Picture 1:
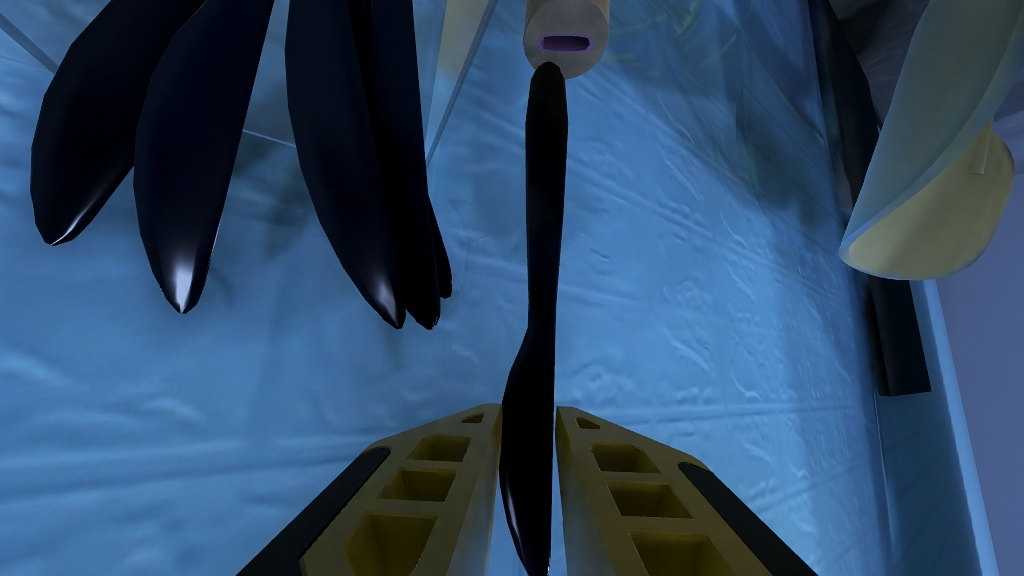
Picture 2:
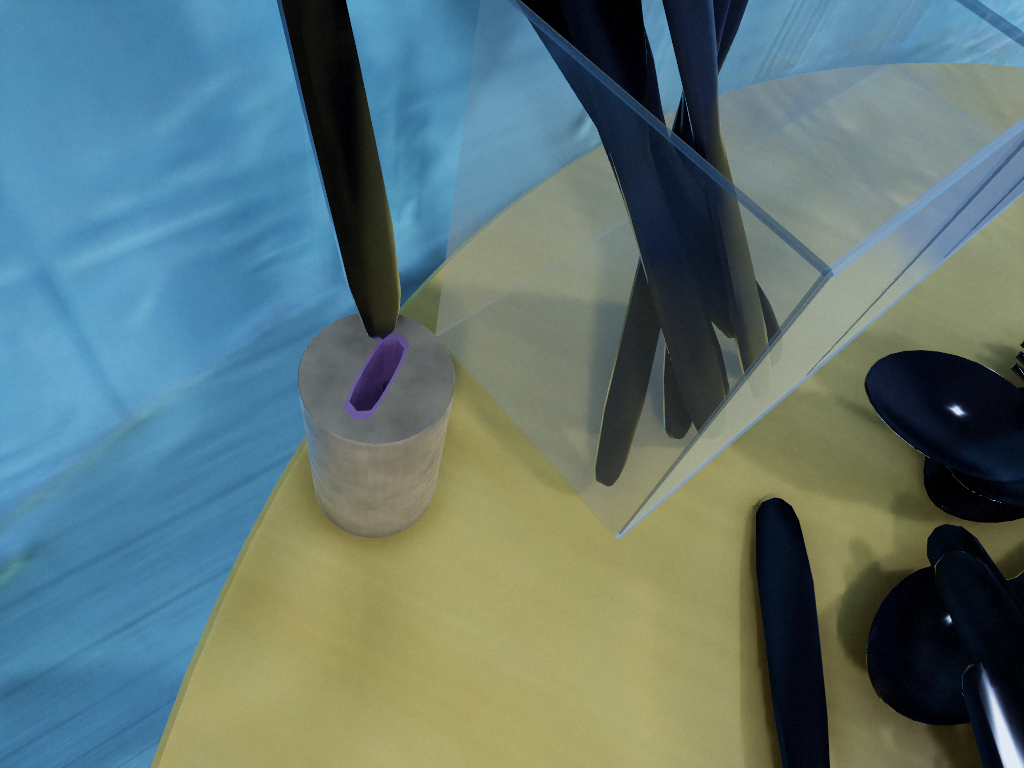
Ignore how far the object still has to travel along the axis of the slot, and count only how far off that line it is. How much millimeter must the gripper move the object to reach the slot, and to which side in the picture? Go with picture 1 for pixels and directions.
5.1 mm to the right
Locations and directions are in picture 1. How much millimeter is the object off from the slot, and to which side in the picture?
5.1 mm to the left
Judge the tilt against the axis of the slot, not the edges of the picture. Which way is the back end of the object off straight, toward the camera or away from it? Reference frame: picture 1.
Away from the camera, by 8°.
